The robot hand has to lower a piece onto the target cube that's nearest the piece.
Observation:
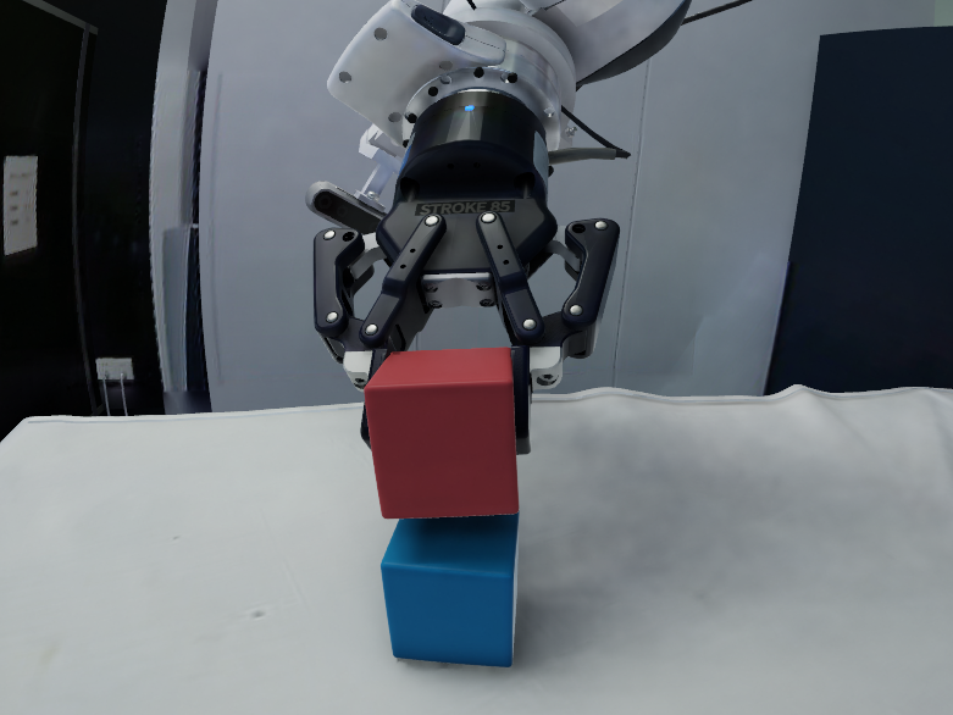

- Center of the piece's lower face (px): [454, 487]
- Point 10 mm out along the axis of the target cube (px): [454, 511]
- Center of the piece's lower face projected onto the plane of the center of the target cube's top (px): [454, 525]

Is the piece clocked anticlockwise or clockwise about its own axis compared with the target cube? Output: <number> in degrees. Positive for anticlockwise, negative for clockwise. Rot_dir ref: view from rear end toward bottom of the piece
5

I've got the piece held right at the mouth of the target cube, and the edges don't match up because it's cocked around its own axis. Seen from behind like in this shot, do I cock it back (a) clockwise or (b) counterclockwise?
a

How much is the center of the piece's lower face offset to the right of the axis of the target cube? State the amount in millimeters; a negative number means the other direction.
0.2
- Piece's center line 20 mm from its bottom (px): [449, 440]

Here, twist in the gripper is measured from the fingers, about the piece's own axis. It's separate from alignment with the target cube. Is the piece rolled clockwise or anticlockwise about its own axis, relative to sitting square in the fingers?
Anticlockwise
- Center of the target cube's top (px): [454, 532]
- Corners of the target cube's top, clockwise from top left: [407, 496], [520, 505], [513, 575], [378, 563]
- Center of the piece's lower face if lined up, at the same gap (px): [454, 494]

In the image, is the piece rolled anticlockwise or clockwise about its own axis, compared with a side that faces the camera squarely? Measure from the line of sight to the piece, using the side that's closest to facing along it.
Clockwise

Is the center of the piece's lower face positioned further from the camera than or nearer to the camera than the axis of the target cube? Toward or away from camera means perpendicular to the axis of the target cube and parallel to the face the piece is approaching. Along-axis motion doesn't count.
Further

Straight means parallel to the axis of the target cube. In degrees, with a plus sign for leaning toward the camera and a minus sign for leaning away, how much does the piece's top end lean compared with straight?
-2°

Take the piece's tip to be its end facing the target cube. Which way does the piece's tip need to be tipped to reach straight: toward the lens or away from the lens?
Away from the lens, by 2°.
